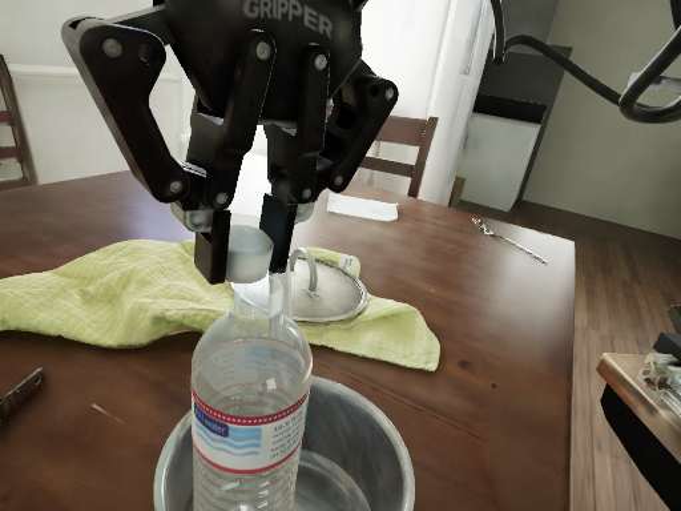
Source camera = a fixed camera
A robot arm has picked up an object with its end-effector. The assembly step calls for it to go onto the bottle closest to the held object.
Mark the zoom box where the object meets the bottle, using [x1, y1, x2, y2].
[170, 180, 340, 350]
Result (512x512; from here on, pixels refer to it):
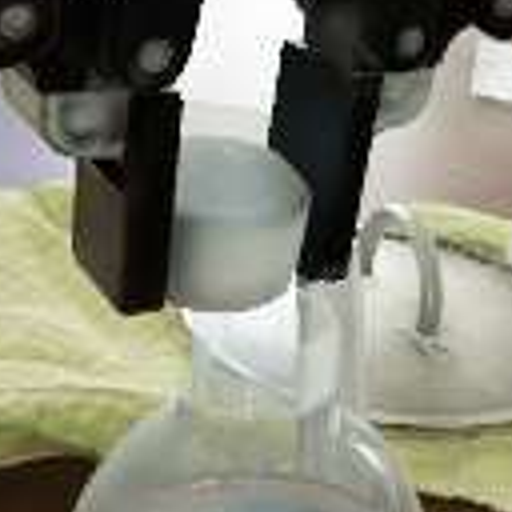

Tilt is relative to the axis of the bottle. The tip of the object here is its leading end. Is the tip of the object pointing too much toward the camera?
No

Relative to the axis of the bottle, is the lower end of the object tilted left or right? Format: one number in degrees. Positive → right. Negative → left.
-7

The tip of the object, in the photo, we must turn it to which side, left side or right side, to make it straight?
right

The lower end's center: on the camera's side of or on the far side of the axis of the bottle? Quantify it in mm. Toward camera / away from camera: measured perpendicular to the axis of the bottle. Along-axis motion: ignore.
far side, 8.0 mm

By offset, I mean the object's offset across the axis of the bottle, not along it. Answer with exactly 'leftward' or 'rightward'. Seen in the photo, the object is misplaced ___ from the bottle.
leftward

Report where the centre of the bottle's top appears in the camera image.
[266, 316]

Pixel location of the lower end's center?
[206, 258]

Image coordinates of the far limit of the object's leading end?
[212, 210]

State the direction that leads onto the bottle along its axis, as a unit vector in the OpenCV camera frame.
[-0.14, 0.90, 0.42]

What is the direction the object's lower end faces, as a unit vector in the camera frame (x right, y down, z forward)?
[-0.28, 0.81, 0.51]

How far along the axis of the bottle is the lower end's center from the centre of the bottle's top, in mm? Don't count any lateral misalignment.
6.1 mm

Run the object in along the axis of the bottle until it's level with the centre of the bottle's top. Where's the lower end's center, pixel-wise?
[204, 290]

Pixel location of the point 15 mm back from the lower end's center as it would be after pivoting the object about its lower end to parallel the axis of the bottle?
[209, 177]
